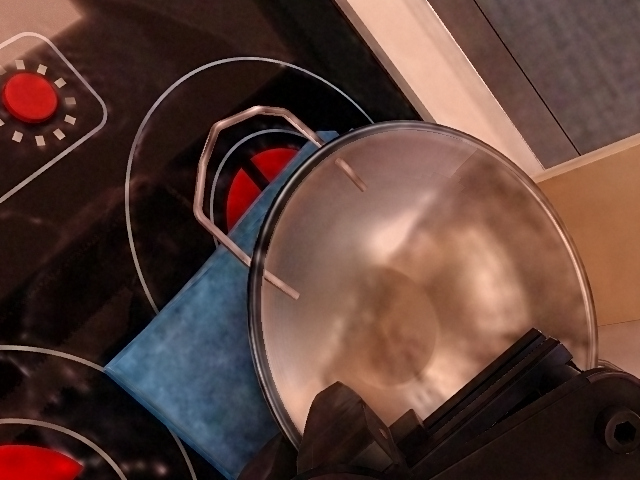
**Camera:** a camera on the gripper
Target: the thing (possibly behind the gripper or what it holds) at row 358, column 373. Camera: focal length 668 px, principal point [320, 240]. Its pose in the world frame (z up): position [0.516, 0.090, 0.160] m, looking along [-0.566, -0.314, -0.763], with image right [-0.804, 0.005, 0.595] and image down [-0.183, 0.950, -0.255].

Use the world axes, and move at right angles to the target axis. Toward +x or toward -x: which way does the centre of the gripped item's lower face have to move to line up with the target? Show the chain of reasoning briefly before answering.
Move toward the bottom of the picture ≈ 8.1 mm, along [-0.24, 0.97, 0.00]
Move away from the viewer ≈ 1.6 mm, along [-0.97, -0.24, 0.00]
x: 8.1 × -0.24 + 1.6 × -0.97 = -3.5 mm
=> -x
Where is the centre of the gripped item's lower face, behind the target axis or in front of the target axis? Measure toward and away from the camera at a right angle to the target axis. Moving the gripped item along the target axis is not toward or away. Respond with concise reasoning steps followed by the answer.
Leading end at [386, 325], target at [373, 358]
Gap along the axis ≈ 9.7 mm
Pushed straight on, it lands at [363, 331]
Its miss has a component of 4.1 px toward the viewer
Scale that way ≈ 2.58 px/mm
Offset = 4.1 / 2.58 = 1.6 mm
=> in front
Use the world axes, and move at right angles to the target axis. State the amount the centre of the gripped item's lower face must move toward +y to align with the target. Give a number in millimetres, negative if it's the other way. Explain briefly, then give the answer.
Move toward the bottom of the picture ≈ 8.1 mm, along [-0.24, 0.97, 0.00]
Move away from the viewer ≈ 1.6 mm, along [-0.97, -0.24, 0.00]
y: 8.1 × 0.97 + 1.6 × -0.24 = 7.5 mm
=> 7.5
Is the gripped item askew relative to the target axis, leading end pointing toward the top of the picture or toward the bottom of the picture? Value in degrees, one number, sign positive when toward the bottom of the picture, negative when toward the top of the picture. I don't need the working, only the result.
0
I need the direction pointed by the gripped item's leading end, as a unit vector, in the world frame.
[-0.21, -0.06, -0.98]
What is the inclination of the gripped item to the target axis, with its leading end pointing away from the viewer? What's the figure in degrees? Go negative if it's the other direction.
13
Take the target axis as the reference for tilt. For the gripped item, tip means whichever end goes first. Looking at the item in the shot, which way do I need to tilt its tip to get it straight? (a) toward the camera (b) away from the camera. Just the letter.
a
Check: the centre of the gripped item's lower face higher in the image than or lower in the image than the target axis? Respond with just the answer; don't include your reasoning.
higher
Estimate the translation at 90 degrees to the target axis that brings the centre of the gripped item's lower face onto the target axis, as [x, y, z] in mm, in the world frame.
[-3.5, 7.5, 0.0]
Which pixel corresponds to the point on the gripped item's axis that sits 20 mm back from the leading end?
[425, 316]
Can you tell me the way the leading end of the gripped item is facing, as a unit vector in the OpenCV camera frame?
[-0.41, 0.23, 0.88]
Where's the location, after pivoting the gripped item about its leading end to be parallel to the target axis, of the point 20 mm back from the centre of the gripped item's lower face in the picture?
[438, 313]
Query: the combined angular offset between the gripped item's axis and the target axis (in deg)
13
